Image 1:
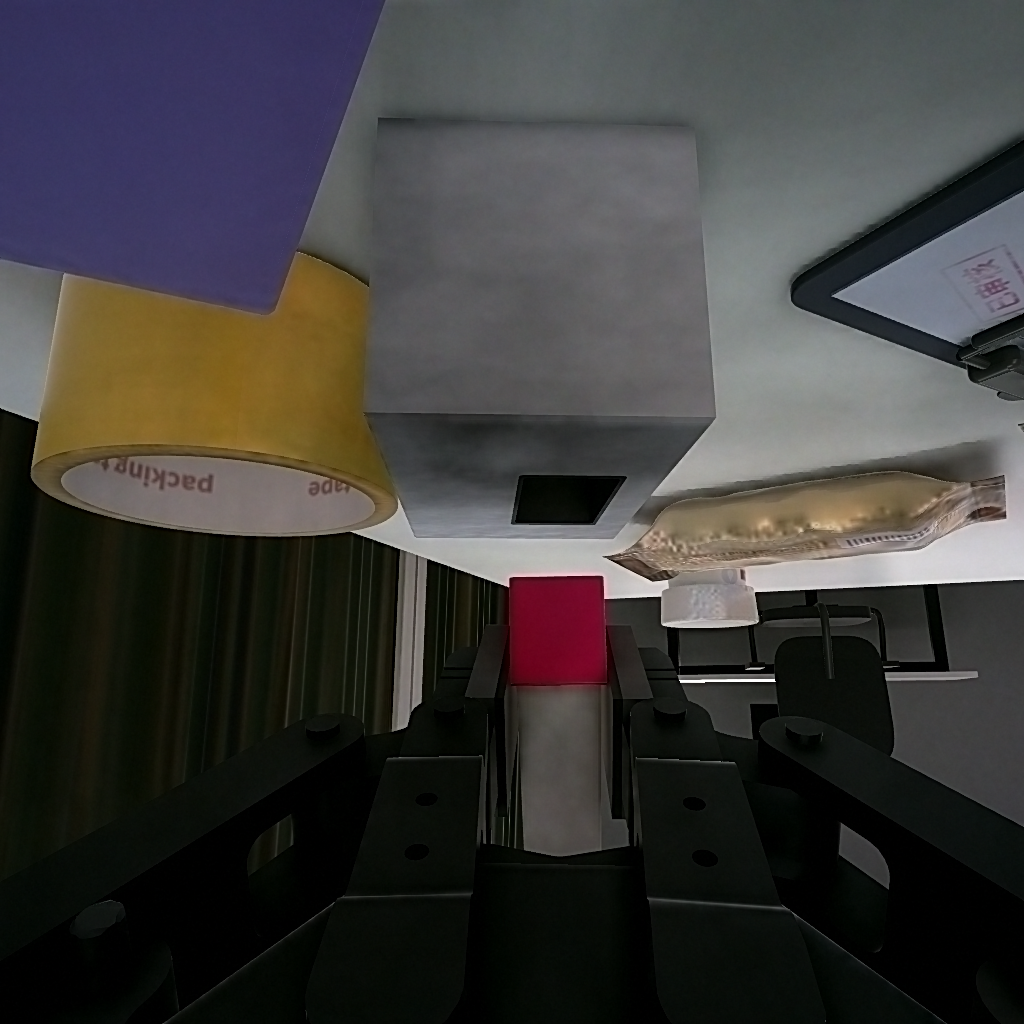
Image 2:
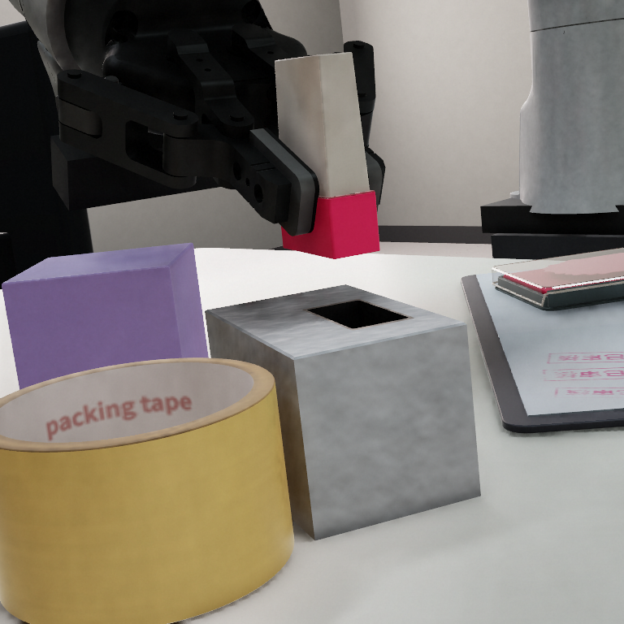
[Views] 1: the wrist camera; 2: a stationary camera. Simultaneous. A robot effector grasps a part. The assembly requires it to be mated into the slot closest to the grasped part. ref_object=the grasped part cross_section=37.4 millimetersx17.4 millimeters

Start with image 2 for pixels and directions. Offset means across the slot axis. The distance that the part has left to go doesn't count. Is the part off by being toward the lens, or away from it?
Away from the lens, 8 mm.

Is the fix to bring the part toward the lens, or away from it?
Toward the lens, 8 mm.

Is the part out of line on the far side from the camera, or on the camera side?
On the far side from the camera, 8 mm.

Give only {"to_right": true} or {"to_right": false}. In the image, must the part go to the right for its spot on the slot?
{"to_right": true}

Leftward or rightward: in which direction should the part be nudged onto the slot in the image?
Rightward
